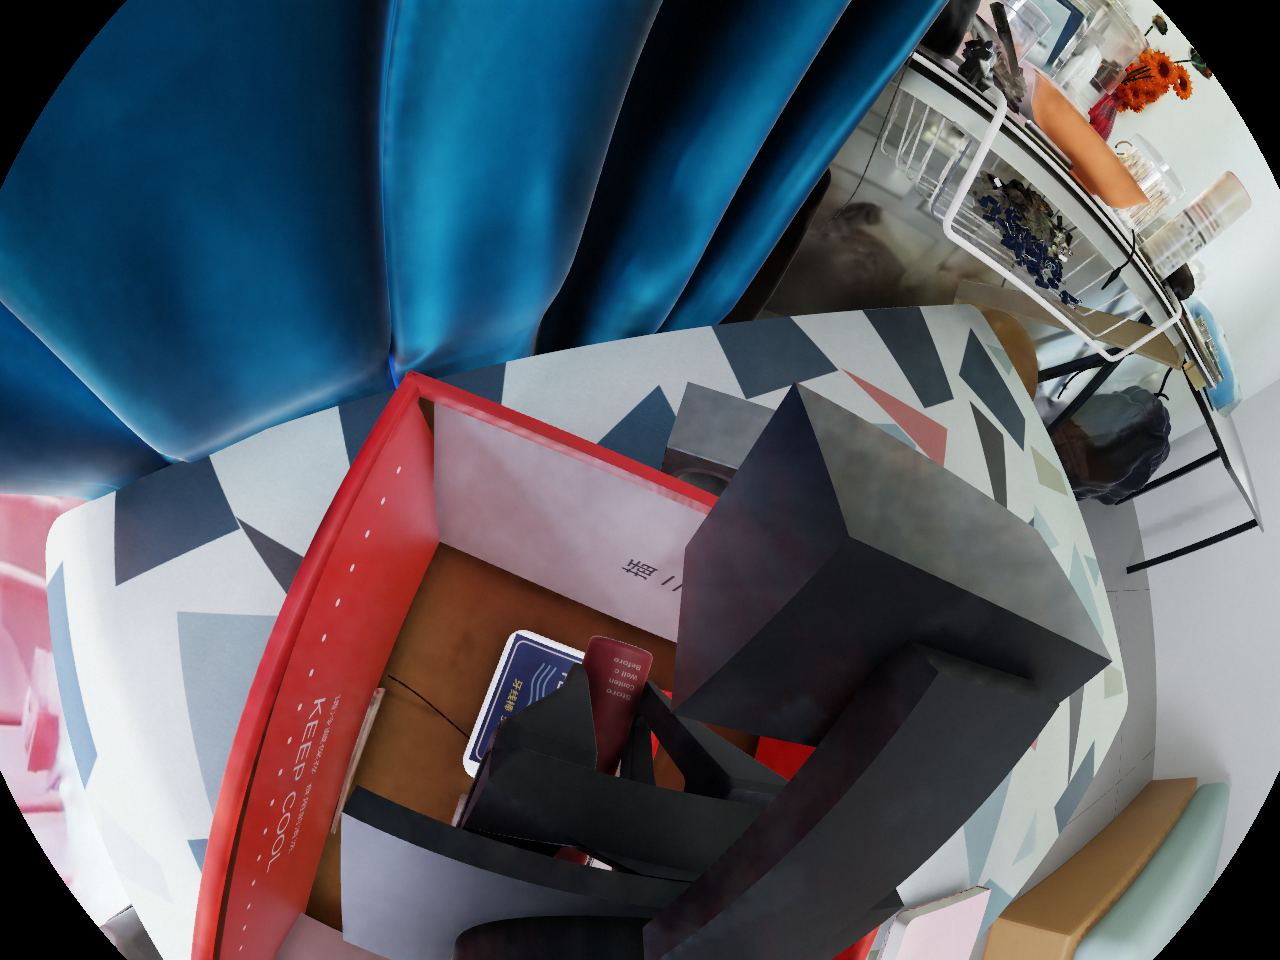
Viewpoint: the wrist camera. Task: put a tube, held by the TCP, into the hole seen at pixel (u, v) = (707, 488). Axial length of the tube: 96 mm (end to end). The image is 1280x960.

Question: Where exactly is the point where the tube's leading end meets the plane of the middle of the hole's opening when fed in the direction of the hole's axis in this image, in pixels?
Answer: [682, 458]
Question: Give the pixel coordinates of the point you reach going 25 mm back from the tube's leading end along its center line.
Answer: [600, 712]
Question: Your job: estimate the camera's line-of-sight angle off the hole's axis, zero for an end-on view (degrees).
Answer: 64°
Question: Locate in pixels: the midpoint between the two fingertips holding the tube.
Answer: [606, 686]
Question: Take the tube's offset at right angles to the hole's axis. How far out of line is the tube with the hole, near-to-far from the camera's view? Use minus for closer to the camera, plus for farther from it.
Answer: -19.6 mm
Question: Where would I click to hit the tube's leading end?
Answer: [622, 644]
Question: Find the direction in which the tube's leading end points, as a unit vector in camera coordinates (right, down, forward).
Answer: [0.30, -0.86, 0.41]
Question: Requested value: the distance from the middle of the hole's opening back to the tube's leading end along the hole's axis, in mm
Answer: 75.7 mm
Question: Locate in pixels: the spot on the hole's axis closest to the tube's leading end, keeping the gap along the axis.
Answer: [657, 660]
